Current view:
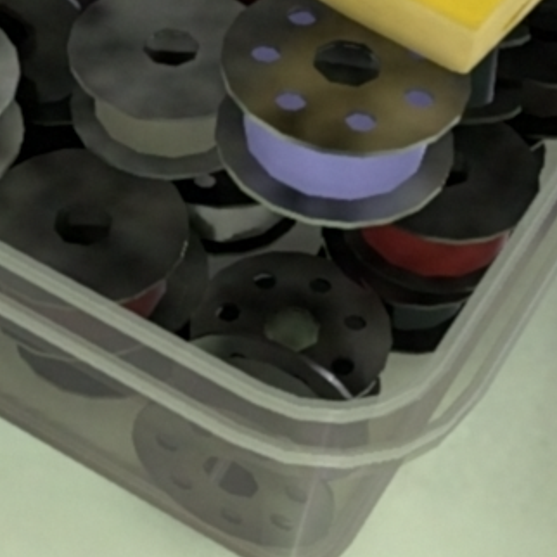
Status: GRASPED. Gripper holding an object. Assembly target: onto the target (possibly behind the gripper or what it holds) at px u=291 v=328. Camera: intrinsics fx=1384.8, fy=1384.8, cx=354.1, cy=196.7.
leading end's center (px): [334, 138]
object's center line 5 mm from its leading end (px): [341, 96]
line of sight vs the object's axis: 46°
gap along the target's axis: 0.0292 m
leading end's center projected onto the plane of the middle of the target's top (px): [302, 338]
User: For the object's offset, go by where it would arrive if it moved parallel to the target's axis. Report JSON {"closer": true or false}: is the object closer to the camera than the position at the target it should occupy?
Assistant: {"closer": true}
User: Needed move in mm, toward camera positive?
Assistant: -1.0 mm
